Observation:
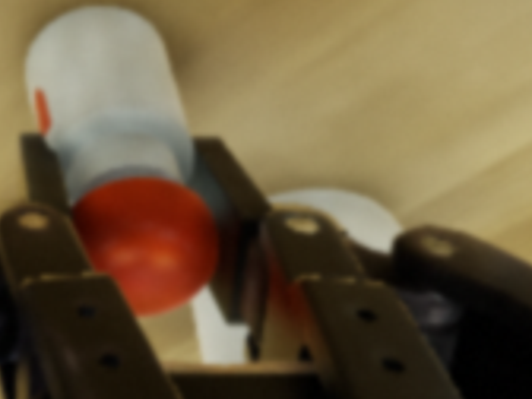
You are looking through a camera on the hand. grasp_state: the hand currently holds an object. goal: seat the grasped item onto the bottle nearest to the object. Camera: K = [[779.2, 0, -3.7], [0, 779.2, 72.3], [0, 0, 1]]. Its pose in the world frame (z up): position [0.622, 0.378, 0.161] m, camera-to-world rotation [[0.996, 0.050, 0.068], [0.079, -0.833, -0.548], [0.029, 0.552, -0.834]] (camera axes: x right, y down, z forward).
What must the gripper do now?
Move the object 3 mm nearer to the camera. Then guide it straight on.
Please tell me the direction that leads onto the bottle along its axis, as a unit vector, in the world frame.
[0.00, 0.00, -1.00]
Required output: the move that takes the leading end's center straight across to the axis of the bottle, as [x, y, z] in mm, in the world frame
[-0.8, 3.1, 0.0]
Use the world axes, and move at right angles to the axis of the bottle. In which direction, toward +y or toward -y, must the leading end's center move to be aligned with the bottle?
+y
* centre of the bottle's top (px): (129, 208)
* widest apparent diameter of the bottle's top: 116 px
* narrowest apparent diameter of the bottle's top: 83 px
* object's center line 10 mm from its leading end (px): (143, 275)
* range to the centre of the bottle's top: 15.4 cm
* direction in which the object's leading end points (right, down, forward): [-0.02, -0.55, 0.84]
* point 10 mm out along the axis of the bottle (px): (139, 246)
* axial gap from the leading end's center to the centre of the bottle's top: 4 mm
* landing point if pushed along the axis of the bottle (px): (130, 220)
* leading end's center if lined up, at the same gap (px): (133, 223)
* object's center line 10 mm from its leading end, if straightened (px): (144, 275)
